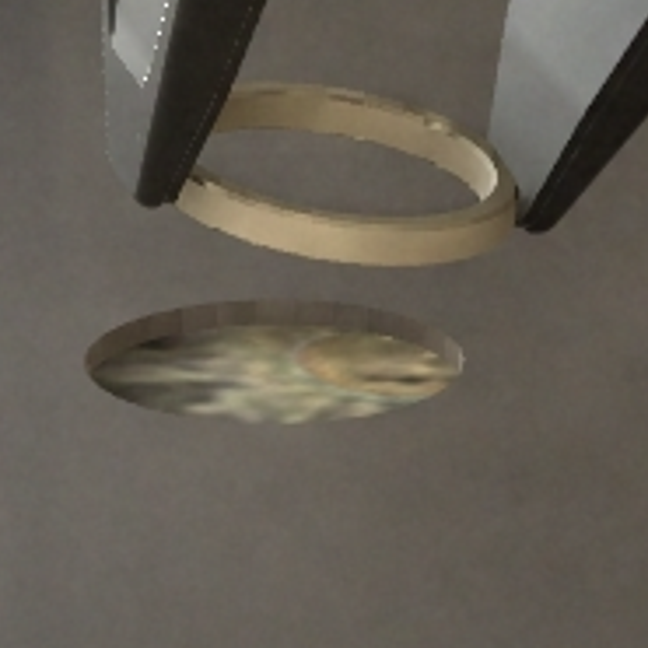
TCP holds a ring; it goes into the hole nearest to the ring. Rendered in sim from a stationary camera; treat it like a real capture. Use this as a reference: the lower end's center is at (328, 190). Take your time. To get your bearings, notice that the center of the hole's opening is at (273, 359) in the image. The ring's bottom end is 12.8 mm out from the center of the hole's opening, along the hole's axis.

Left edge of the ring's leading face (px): (142, 163)
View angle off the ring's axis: 68.9°
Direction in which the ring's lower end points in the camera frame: [-0.15, 0.93, 0.33]
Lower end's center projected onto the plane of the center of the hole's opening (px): (329, 341)
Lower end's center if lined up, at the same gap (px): (272, 207)
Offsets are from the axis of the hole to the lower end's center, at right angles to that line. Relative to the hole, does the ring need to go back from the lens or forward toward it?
Forward toward the lens, 4 mm.
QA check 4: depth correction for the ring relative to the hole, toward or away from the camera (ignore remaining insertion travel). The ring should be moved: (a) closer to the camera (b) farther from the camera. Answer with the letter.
a
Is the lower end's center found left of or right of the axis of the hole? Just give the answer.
Right
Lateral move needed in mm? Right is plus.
-4 mm
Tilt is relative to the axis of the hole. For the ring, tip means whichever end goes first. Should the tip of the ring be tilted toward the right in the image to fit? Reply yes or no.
yes
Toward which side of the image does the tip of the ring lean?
Left
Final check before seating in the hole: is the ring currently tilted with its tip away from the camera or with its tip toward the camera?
It is tilted with its tip 3.8° away from the camera.
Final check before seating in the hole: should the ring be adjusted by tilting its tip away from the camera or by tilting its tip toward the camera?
It should be adjusted by tilting its tip 3.8° toward the camera.
